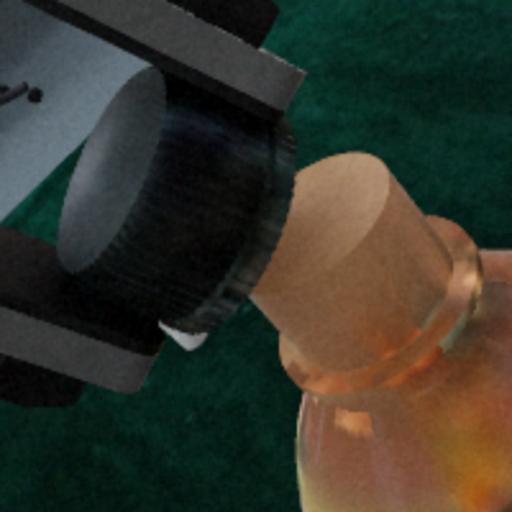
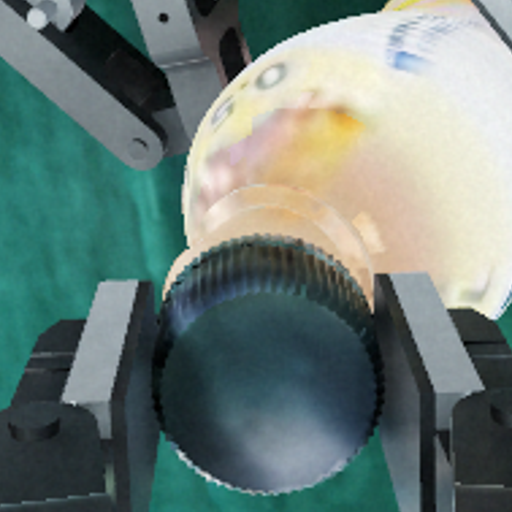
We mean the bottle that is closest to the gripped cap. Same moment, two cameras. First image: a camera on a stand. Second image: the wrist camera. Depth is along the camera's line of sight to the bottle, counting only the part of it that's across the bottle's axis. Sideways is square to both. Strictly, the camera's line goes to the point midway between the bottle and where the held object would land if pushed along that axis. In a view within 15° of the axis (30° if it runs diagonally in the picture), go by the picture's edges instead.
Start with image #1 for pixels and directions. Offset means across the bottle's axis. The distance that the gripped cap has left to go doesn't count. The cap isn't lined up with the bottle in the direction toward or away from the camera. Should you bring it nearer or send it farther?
Farther

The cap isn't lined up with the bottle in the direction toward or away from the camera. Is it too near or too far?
Too near

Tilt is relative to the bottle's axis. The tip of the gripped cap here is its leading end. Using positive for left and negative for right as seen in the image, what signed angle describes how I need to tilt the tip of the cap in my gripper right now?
23°

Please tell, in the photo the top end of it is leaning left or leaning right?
left

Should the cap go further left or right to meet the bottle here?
right
